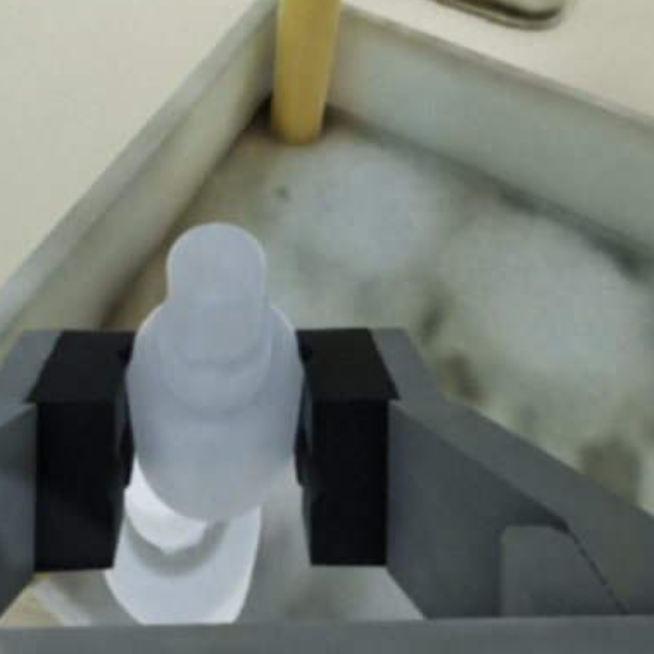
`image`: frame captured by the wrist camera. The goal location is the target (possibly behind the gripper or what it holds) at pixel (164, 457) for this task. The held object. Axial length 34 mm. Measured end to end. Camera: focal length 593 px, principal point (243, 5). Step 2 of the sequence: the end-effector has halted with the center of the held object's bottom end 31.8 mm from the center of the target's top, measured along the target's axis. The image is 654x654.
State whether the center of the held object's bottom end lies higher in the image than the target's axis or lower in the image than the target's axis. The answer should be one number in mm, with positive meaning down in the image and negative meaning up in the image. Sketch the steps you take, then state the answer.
Leading end at (215, 421), target at (164, 457)
Gap along the axis ≈ 31.8 mm
Pushed straight on, it lands at (217, 476)
Its miss has a component of 19.2 px down in the image
Scale that way ≈ 7.21 px/mm
Offset = 19.2 / 7.21 = 2.7 mm
So: +2.7
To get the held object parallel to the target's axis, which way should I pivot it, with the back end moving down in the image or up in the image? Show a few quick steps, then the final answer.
Leading end at (215, 421)
30 mm back along its center line: (216, 280)
If it were straight, that would be at (211, 335)
The difference has a component of 56.7 px up in the image
At about 9.75 px/mm, that's 56.7 / 9.75 = 5.8 mm
Its back end leans asin(5.8 / 30) = 11° that way, so its leading end points down in the image
So: down
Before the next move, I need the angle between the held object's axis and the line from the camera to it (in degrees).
25
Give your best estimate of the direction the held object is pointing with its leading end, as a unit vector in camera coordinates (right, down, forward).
[-0.03, 0.87, 0.50]
